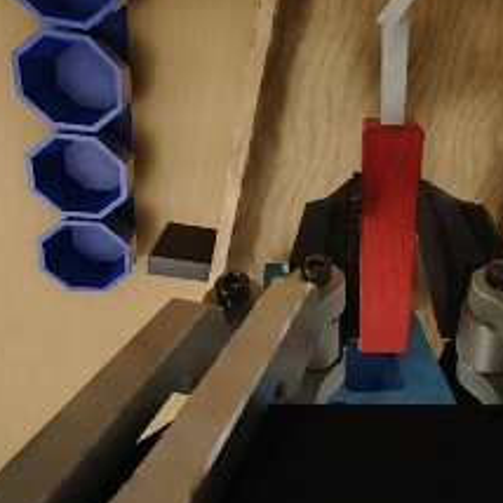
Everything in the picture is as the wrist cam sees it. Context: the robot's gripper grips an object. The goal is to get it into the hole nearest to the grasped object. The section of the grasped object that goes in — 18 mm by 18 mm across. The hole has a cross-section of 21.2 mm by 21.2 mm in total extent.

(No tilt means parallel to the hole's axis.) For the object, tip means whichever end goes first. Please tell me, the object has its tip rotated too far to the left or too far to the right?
Too far to the right.

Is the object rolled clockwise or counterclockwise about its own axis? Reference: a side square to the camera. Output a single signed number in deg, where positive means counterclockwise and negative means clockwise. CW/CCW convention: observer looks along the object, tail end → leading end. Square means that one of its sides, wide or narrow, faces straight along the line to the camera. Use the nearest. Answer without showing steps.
5.8

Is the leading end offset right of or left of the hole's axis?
Right

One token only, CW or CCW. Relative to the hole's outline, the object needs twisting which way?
CCW

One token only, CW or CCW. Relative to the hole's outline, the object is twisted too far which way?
CW

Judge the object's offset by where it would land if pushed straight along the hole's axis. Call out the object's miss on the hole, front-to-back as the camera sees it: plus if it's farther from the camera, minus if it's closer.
+9 mm

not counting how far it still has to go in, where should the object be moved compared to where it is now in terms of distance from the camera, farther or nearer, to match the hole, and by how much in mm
nearer, 9 mm
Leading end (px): [382, 338]
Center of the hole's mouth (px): [371, 367]
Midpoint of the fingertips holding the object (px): [386, 185]
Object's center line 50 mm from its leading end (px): [387, 218]
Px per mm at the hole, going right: 2.8
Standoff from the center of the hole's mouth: 7 mm
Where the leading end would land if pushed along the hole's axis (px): [380, 351]
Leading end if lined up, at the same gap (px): [373, 353]
